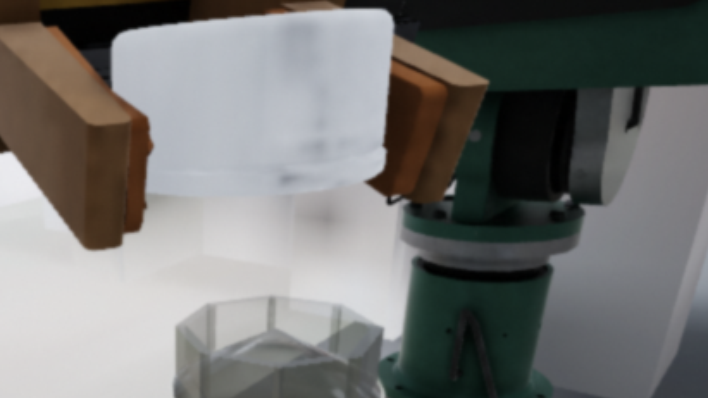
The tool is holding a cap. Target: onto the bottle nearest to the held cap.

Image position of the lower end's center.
(240, 172)

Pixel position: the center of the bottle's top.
(275, 326)

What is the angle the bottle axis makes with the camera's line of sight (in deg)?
69

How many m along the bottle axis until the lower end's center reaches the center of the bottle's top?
0.020 m

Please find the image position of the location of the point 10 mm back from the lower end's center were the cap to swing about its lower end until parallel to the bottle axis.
(242, 81)

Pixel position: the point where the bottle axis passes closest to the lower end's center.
(283, 170)

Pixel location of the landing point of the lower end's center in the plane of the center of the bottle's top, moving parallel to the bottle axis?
(236, 327)

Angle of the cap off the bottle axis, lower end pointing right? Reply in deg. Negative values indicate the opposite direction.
-1

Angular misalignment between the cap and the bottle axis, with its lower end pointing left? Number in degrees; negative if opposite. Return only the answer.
1

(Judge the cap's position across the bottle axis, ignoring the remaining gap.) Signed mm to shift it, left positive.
-5 mm

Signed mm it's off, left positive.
5 mm
